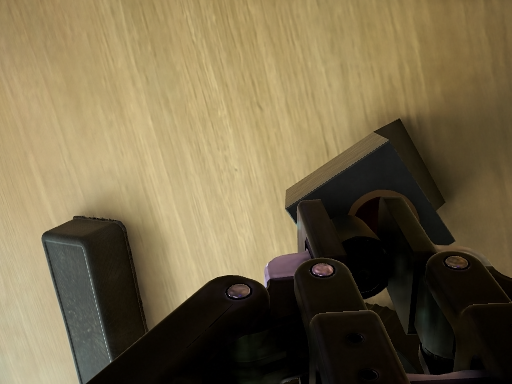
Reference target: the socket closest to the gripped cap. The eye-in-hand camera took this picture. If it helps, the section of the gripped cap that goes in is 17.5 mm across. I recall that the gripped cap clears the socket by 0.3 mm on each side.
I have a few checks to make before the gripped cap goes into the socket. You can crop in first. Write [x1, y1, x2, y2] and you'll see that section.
[280, 120, 490, 330]
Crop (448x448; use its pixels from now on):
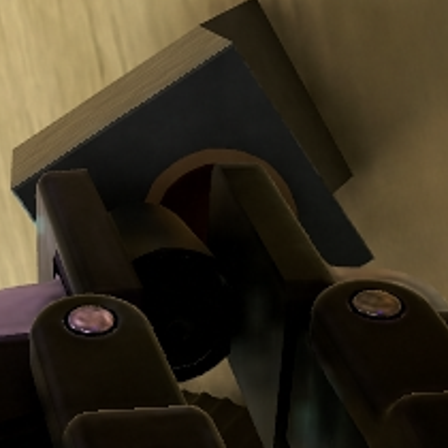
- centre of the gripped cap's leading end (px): (137, 252)
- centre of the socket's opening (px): (218, 225)
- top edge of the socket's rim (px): (220, 163)
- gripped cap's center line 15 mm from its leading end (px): (158, 293)
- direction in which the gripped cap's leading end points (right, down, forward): [-0.04, -0.28, 0.96]
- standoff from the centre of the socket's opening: 3.5 mm
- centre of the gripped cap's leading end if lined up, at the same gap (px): (222, 230)
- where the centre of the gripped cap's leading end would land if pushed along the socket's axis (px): (135, 247)
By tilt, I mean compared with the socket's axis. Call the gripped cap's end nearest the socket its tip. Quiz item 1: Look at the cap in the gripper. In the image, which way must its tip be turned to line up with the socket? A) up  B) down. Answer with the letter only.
B
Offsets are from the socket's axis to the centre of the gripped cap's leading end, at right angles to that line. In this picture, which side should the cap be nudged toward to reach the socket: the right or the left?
It should be nudged toward the right.
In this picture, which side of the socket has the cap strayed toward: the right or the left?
It has strayed toward the left.
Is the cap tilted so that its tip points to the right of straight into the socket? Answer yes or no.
no
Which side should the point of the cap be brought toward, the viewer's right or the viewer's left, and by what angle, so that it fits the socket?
The viewer's right, 6°
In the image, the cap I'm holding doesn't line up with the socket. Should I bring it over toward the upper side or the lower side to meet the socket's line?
upper
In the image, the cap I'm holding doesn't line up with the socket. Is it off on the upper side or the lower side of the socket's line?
lower
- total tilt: 9°
